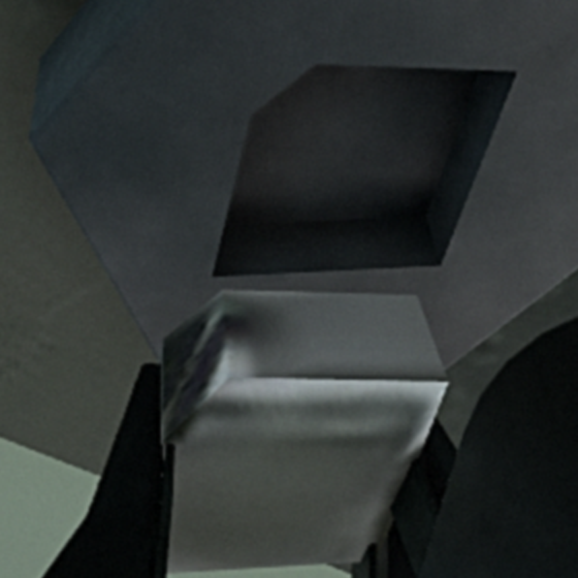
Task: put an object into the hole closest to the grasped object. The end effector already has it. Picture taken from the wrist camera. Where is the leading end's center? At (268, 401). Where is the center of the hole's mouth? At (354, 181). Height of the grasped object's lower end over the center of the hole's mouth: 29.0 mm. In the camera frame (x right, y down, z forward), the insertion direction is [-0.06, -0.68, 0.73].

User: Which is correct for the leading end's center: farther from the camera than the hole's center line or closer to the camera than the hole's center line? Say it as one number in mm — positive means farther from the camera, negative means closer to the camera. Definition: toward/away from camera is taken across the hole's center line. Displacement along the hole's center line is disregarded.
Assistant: 14
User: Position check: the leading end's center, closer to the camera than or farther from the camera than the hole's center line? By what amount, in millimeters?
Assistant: Farther, 14 mm
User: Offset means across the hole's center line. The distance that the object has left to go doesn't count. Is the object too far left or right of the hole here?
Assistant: left
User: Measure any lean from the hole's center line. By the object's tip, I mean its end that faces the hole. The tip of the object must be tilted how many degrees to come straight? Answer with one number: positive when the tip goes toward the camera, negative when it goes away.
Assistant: +11°
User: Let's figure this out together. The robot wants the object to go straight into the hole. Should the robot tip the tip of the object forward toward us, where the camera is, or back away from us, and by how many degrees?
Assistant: Forward toward us, 11 degrees.
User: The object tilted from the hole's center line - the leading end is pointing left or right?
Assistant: Left
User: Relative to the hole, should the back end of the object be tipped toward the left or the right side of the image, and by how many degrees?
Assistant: Toward the left side, 2 degrees
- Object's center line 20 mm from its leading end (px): (280, 495)
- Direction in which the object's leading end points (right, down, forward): [-0.06, -0.53, 0.84]
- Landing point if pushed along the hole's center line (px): (254, 267)
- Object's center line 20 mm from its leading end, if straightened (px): (280, 516)
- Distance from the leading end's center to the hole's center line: 22 mm
